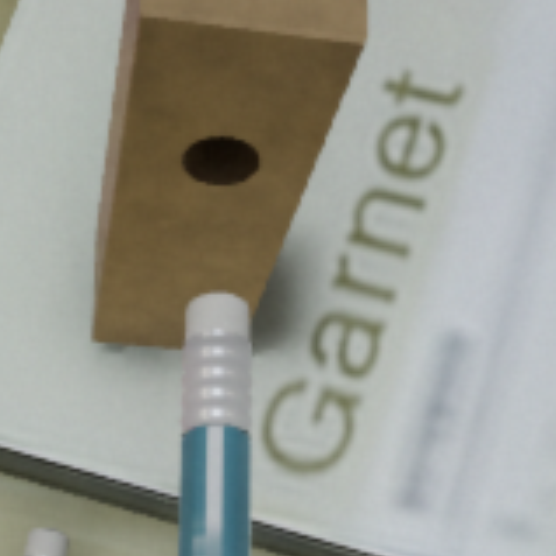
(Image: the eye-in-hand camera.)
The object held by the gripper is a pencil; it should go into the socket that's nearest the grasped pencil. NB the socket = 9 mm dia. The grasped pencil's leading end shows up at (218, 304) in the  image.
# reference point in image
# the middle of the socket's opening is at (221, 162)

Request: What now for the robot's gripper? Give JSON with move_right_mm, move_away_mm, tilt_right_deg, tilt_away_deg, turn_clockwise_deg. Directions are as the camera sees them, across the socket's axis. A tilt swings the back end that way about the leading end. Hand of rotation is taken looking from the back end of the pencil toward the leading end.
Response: {"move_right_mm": 0.1, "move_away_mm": 6.6, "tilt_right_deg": 0, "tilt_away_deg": 0, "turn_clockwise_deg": 0}
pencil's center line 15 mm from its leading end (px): (216, 436)
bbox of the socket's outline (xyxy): [182, 136, 259, 185]
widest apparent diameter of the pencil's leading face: 63 px
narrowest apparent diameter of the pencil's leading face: 32 px
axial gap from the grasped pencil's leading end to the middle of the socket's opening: 21.8 mm
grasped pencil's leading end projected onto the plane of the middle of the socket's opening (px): (220, 124)
